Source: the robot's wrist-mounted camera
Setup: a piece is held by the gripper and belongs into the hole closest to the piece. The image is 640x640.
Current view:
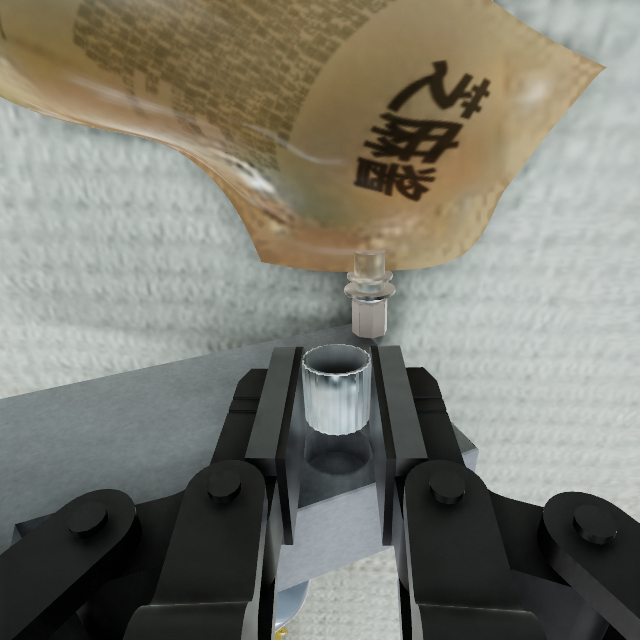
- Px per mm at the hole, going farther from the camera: 2.9
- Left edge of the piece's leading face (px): (305, 417)
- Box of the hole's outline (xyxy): [302, 425, 371, 475]
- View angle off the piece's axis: 55.4°
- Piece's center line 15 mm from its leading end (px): (336, 361)
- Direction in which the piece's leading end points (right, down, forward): [0.03, 0.92, 0.39]
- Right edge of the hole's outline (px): (371, 449)
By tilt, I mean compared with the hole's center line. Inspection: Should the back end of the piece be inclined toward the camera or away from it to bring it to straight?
The back end should be inclined 6.2° toward the camera.
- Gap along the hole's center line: 9.8 mm
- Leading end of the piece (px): (337, 417)
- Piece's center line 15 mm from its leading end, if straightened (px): (337, 365)
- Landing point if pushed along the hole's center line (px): (337, 448)
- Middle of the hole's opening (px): (336, 448)
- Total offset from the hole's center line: 0.2 mm
